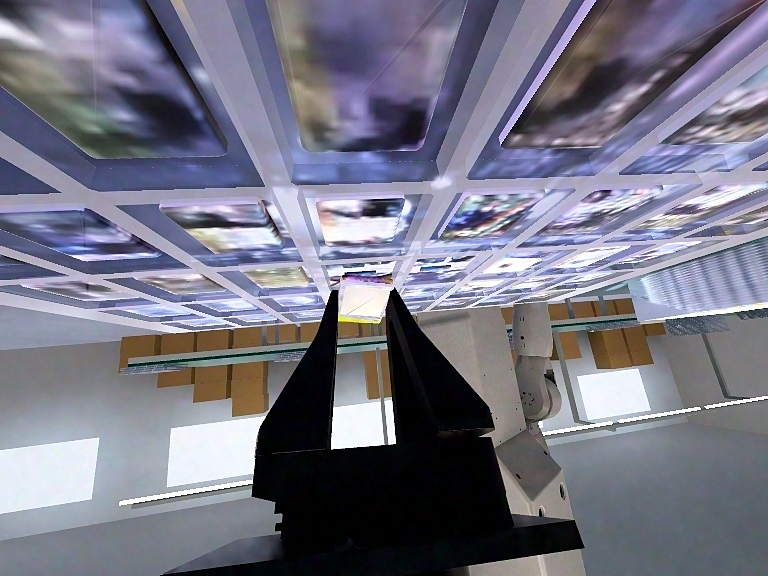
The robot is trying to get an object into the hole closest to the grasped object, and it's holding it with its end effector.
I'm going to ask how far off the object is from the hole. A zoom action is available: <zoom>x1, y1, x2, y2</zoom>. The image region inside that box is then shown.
<zoom>290, 220, 430, 360</zoom>
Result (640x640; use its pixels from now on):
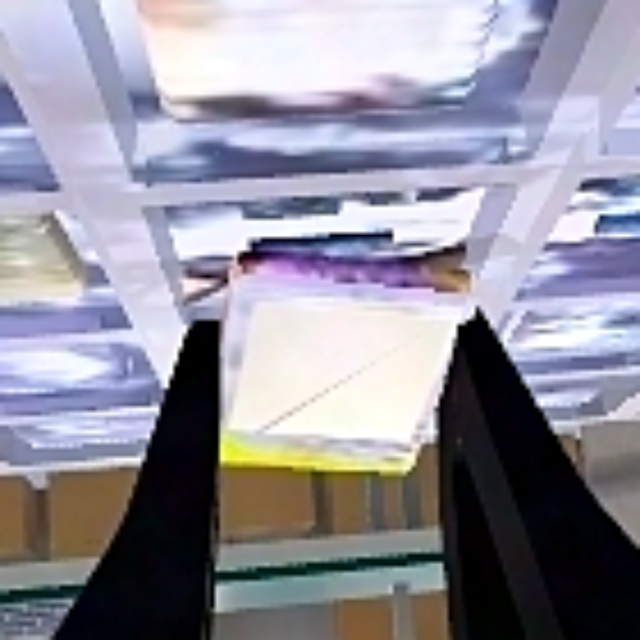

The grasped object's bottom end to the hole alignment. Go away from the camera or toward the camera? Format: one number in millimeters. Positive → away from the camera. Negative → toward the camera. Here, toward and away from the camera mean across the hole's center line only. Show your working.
Leading end at (329,352), hole at (329,263)
Gap along the axis ≈ 8.6 mm
Pushed straight in, it lands at (323,280)
Its miss has a component of 16.4 px away from the camera
Scale that way ≈ 2.42 px/mm
Offset = 16.4 / 2.42 = 6.8 mm
Answer: -6.8

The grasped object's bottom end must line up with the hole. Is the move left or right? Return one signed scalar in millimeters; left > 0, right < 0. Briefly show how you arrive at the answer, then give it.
Leading end at (329,352), hole at (329,263)
Gap along the axis ≈ 8.6 mm
Pushed straight in, it lands at (323,280)
Its miss has a component of 7.1 px left
Scale that way ≈ 8.75 px/mm
Offset = 7.1 / 8.75 = 0.8 mm
Answer: -0.8

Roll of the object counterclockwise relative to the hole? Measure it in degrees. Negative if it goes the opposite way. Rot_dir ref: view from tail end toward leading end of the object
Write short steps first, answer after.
Across its leading end, its midline runs from (215,343) to (439,360)
Matched to the hole, that would run from (215,358) to (442,345)
So it's rolled about 12° clockwise
Answer: -12

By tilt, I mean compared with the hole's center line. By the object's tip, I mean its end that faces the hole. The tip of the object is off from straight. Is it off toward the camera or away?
away

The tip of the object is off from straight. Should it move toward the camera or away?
toward

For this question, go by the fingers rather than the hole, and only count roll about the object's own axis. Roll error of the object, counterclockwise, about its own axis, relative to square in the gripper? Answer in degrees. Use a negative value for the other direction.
-7
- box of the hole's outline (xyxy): [139, 182, 523, 326]
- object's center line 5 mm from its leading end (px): (332,385)
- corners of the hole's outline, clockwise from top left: (139,206), (523,182), (465,305), (182,326)
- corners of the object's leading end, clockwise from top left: (235,242), (475,265), (407,443), (198,430)
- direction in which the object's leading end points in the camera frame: [-0.11, -0.74, 0.67]
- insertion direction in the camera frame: [-0.10, -0.97, 0.24]
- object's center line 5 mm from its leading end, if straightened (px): (333,394)
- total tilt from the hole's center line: 28 degrees
